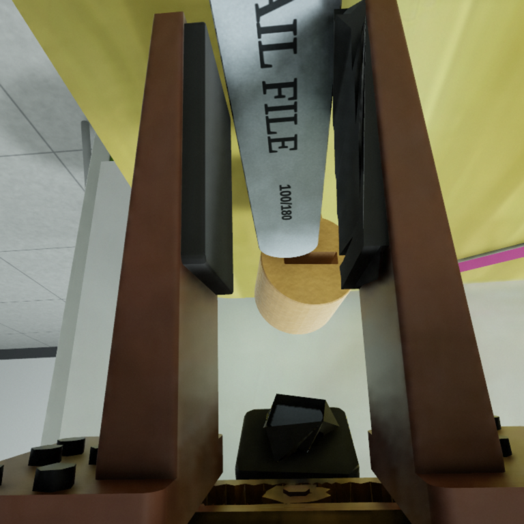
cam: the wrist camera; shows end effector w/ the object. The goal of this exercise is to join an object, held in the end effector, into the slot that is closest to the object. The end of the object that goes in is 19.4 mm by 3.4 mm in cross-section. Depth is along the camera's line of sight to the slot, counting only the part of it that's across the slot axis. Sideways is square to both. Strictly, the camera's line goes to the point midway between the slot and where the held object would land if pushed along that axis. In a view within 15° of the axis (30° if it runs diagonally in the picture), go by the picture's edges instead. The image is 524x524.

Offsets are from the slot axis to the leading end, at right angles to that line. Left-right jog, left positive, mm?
-8.2 mm

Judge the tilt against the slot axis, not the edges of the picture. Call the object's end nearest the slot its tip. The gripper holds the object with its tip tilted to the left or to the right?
The tip is tilted to the right.

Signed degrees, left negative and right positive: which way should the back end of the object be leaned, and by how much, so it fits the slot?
+8°

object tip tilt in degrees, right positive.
8

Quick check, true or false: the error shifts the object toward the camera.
True

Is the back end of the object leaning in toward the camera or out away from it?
toward

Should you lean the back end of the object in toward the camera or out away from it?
away

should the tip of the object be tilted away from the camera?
no
